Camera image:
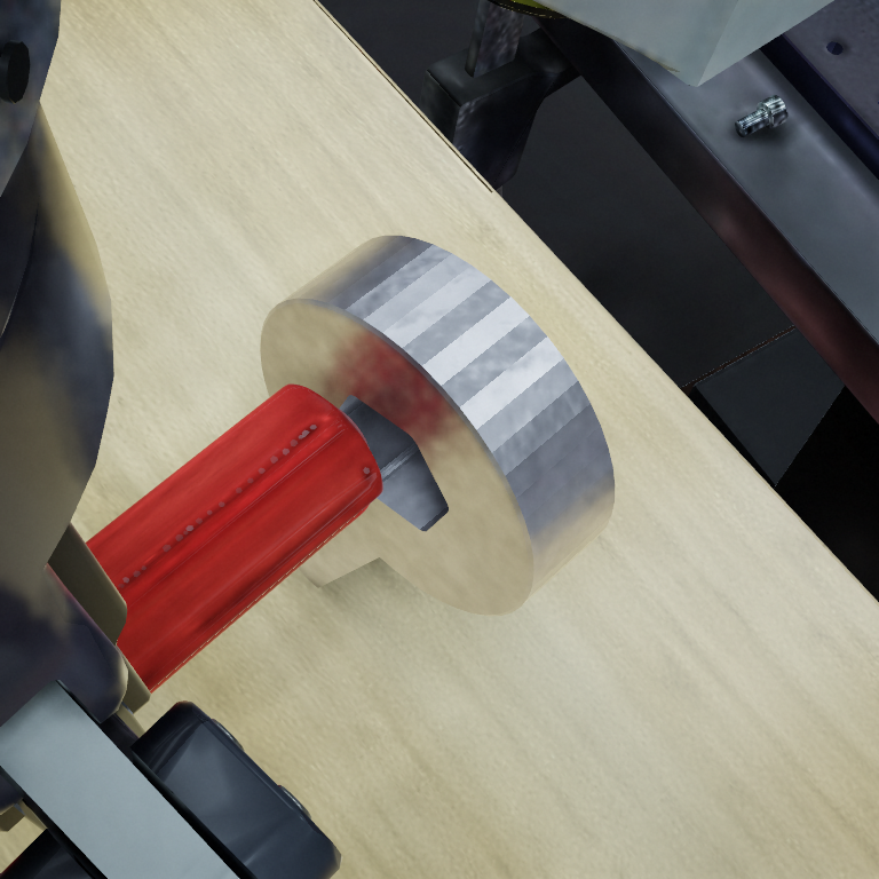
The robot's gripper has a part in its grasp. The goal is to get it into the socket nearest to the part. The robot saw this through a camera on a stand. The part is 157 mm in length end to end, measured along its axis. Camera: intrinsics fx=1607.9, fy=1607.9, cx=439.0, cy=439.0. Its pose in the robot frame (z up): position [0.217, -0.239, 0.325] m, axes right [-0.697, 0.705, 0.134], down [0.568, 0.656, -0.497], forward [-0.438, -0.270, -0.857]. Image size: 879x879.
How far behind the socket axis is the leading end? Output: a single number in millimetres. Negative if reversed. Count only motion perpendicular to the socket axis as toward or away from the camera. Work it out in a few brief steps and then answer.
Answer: Leading end at (348, 429), socket at (388, 464)
Gap along the axis ≈ 1.2 mm
Pushed straight in, it lands at (353, 426)
Its miss has a component of 3.2 px away from the viewer
Scale that way ≈ 2.25 px/mm
Offset = 3.2 / 2.25 = 1.4 mm
So: 1.4
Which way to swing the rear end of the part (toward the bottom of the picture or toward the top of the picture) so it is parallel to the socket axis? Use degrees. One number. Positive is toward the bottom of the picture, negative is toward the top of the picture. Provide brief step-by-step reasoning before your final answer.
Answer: Leading end at (348, 429)
30 mm back along its center line: (223, 532)
If it were straight, that would be at (222, 528)
The difference has a component of 3.9 px toward the bottom of the picture
At about 5.81 px/mm, that's 3.9 / 5.81 = 0.7 mm
Its rear end leans asin(0.7 / 30) = 1° that way, so its leading end points toward the top of the picture
So: -1
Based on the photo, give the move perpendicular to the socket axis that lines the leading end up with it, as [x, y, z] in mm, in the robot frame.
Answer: [0.0, 9.3, -1.7]
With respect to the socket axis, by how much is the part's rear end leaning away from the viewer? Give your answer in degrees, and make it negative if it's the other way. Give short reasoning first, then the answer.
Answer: If it were straight, the part would be seen about 66° from end-on
It's seen about 68° from end-on
Its rear end leans 68 - 66 = 2° away from the viewer, so its leading end points toward the viewer
So: 2
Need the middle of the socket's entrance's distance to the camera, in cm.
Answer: 28.9 cm
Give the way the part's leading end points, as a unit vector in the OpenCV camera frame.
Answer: [0.70, -0.59, 0.41]
